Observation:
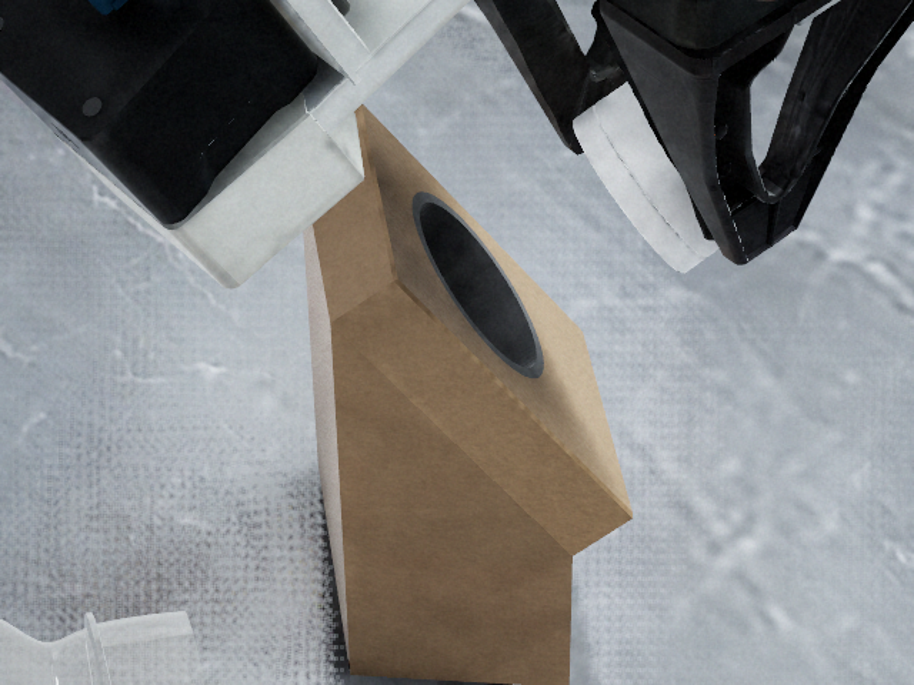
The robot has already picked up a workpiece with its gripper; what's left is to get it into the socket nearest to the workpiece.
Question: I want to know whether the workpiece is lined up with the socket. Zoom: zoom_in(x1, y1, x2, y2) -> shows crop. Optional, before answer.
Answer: zoom_in(230, 50, 770, 590)
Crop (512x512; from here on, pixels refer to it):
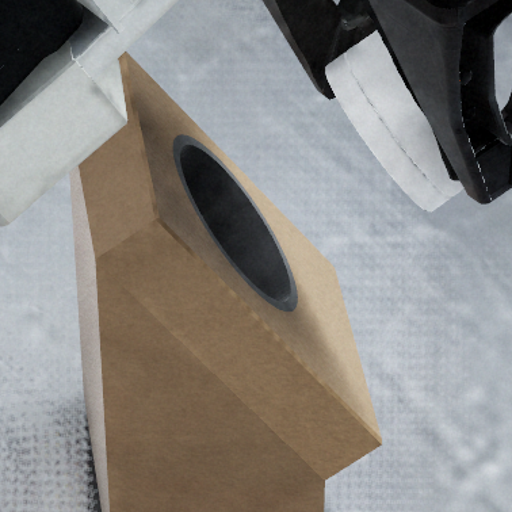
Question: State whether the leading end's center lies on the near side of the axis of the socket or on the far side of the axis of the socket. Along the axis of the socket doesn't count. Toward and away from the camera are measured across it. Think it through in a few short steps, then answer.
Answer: Leading end at [378, 139], socket at [236, 222]
Gap along the axis ≈ 34.9 mm
Pushed straight in, it lands at [215, 247]
Its miss has a component of 30.4 px to the near side
Scale that way ≈ 1.51 px/mm
Offset = 30.4 / 1.51 = 20.1 mm
So: Near side
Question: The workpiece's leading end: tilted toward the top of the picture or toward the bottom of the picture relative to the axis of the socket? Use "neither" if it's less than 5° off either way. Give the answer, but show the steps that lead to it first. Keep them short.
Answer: Leading end at [378, 139]
10 mm back along its center line: [425, 105]
If it were straight, that would be at [425, 107]
The difference has a component of 2.3 px toward the top of the picture
At about 5.83 px/mm, that's 2.3 / 5.83 = 0.4 mm
Its rear end leans asin(0.4 / 10) = 2° that way, so its leading end points toward the bottom of the picture
So: neither
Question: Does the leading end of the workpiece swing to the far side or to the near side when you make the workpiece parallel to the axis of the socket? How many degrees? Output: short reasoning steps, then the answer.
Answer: Leading end at [378, 139]
10 mm back along its center line: [425, 105]
If it were straight, that would be at [425, 107]
The difference has a component of 0.9 px to the far side
At about 1.15 px/mm, that's 0.9 / 1.15 = 0.8 mm
Its rear end leans asin(0.8 / 10) = 5° that way, so its leading end points to the near side
So: Far side, 5°
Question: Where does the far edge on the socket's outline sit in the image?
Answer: [256, 209]
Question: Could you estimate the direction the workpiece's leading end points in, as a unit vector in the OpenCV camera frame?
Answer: [-0.79, 0.57, 0.20]
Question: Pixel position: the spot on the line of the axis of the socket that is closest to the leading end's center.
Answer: [393, 118]
